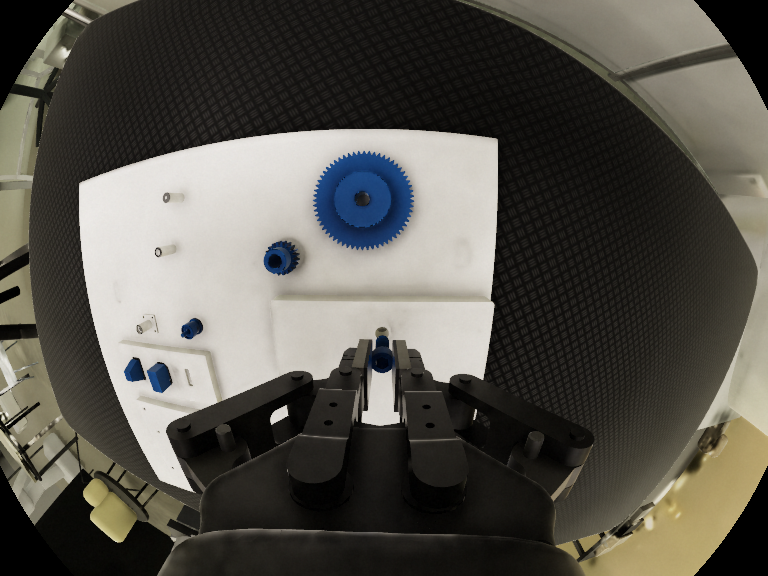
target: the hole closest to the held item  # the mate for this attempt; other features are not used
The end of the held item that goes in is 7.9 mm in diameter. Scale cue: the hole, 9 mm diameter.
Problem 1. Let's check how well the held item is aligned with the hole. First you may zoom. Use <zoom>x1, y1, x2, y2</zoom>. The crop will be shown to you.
<zoom>340, 290, 440, 390</zoom>
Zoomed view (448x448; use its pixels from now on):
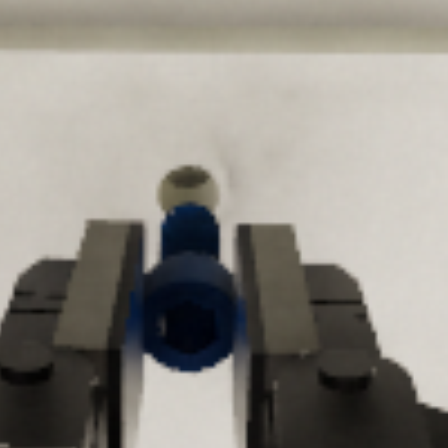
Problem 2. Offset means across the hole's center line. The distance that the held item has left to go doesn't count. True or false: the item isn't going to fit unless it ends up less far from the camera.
False
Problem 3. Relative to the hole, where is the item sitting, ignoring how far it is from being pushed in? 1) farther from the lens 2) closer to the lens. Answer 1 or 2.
2
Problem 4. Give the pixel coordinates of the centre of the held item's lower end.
x=189, y=228
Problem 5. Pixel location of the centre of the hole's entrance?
x=188, y=195
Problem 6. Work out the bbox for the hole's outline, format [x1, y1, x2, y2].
[158, 167, 219, 222]
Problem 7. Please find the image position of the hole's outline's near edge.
x=187, y=166
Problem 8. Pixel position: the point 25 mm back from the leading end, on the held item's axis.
x=188, y=316
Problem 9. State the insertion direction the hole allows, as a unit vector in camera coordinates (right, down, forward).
[-0.02, -0.24, 0.97]
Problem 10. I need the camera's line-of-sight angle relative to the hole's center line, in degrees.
23°
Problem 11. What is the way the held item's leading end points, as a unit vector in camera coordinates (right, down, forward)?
[0.00, -0.25, 0.97]
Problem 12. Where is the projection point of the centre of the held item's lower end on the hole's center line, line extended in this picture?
x=190, y=239
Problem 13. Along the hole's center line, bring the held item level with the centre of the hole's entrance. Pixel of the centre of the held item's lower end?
x=188, y=184
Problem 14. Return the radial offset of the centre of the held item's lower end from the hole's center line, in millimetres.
2 mm
